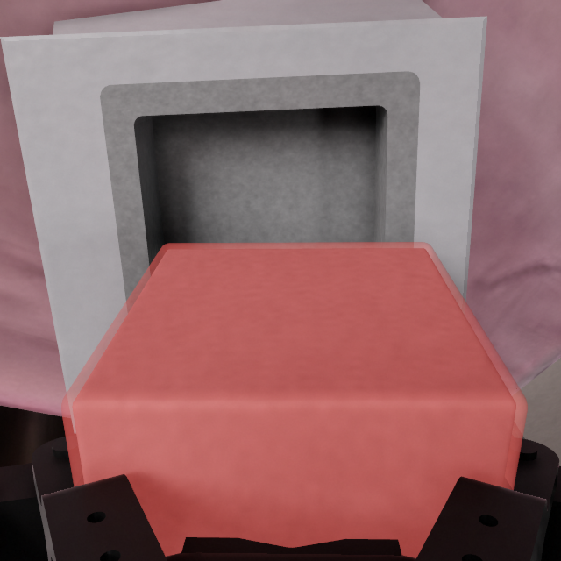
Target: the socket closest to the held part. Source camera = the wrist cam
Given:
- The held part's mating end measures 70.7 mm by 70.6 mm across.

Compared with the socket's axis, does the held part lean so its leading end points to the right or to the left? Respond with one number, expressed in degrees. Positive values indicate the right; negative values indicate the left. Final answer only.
1

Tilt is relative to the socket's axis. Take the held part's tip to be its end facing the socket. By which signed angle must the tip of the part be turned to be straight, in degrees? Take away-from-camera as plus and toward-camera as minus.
+3°

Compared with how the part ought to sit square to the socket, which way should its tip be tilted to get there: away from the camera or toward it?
Away from the camera

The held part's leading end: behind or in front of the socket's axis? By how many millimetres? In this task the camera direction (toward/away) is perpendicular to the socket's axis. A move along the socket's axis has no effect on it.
behind, 29 mm

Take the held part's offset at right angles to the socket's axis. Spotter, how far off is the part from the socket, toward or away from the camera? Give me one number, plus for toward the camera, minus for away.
-29 mm

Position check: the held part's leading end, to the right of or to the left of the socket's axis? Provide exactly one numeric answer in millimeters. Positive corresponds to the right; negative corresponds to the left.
10

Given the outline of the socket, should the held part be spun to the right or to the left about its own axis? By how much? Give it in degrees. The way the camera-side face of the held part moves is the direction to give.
left, 2 deg

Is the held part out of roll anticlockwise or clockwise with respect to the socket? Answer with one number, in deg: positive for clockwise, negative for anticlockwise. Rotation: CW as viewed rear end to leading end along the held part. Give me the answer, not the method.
2
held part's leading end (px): [294, 358]
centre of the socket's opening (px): [264, 234]
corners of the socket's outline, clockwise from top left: [130, 115], [388, 105], [382, 340], [158, 346]
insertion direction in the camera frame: [0.01, -0.34, 0.94]
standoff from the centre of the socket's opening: 24 mm
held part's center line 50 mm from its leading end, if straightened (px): [297, 476]
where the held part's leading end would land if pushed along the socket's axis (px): [294, 323]
